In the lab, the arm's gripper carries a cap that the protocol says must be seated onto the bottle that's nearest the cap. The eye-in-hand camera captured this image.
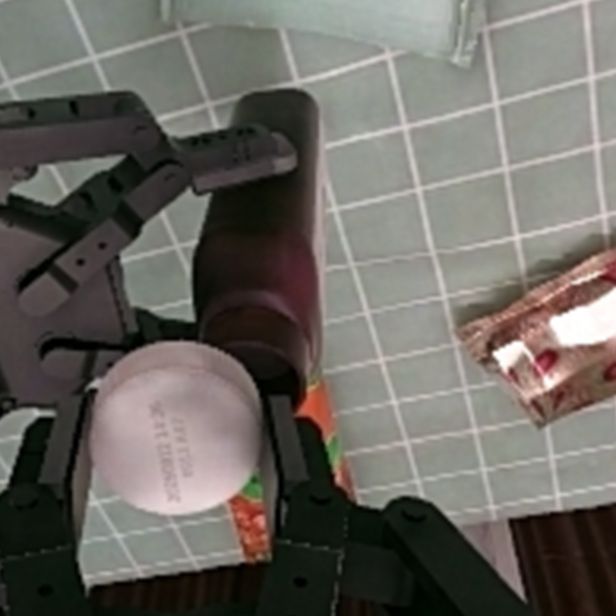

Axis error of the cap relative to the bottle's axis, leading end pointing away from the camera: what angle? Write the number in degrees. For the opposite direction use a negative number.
12
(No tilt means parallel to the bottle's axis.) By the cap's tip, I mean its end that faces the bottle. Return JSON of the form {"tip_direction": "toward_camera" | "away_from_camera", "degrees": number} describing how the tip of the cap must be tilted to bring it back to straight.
{"tip_direction": "toward_camera", "degrees": 12}
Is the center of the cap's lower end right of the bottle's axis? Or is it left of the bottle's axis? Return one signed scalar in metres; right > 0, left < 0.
-0.0177
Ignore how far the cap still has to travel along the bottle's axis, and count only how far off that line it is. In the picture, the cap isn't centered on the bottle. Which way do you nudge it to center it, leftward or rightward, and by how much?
Rightward, 17.7 mm
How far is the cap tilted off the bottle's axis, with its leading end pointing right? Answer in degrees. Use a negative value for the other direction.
-6
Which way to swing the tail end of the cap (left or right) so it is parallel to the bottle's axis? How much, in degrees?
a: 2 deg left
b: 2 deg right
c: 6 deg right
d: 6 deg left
d
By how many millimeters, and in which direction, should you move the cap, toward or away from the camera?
17.0 mm away from the camera
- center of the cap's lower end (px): (178, 413)
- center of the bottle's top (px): (249, 387)
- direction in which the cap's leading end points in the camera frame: [-0.12, -0.46, 0.88]
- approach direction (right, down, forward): [0.03, -0.62, 0.79]
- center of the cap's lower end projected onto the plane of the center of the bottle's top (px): (195, 332)
